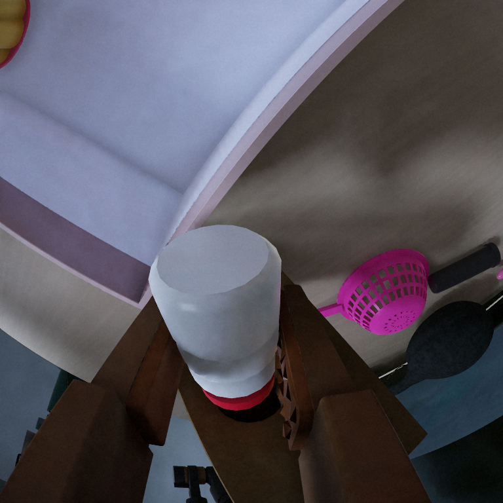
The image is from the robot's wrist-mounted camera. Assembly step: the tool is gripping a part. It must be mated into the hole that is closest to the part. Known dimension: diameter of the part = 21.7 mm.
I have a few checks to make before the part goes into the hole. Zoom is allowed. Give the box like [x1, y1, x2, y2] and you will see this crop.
[100, 220, 370, 490]
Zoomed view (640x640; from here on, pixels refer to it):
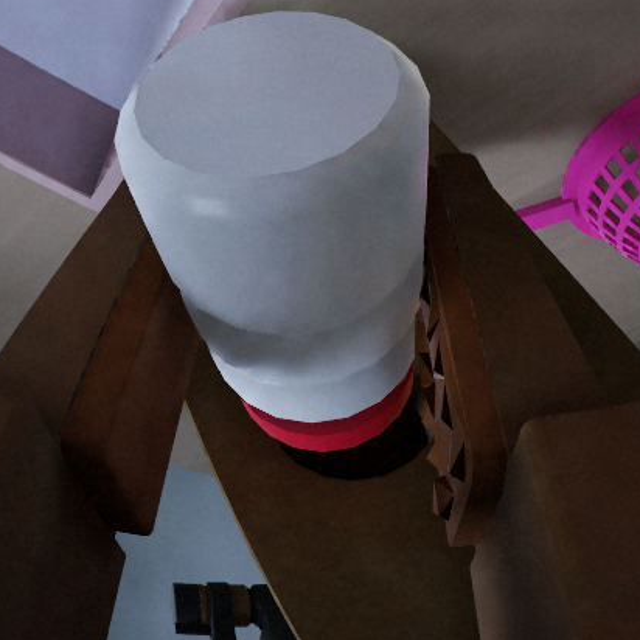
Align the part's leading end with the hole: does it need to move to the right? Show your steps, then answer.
Leading end at (326, 373), hole at (352, 395)
Gap along the axis ≈ 10.6 mm
Pushed straight in, it lands at (330, 402)
Its miss has a component of 23.3 px to the left
Scale that way ≈ 7.43 px/mm
Offset = 23.3 / 7.43 = 3.1 mm
Answer: yes
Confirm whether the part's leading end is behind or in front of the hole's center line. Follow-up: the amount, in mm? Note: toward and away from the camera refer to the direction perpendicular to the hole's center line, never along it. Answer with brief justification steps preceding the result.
Leading end at (326, 373), hole at (352, 395)
Gap along the axis ≈ 10.6 mm
Pushed straight in, it lands at (330, 402)
Its miss has a component of 6.1 px toward the viewer
Scale that way ≈ 6.64 px/mm
Offset = 6.1 / 6.64 = 0.9 mm
Answer: in front, 0.9 mm
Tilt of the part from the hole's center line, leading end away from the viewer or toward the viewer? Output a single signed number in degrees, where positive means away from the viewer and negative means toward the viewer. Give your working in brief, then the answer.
If it were straight, the part would be seen about 23° from end-on
It's seen about 26° from end-on
Its rear end leans 26 - 23 = 3° away from the viewer, so its leading end points toward the viewer
Answer: -3
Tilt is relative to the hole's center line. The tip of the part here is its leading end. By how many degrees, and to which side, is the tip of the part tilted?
3° to the right
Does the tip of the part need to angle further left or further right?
Further left
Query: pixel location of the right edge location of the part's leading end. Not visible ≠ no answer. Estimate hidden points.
(413, 364)
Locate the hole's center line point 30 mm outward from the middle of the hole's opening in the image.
(349, 284)
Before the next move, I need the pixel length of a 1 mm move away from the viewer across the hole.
6.6
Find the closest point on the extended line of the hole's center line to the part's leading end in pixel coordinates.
(351, 365)
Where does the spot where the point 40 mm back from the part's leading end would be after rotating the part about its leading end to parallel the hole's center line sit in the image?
(299, 141)
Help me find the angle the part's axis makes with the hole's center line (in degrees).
4 degrees
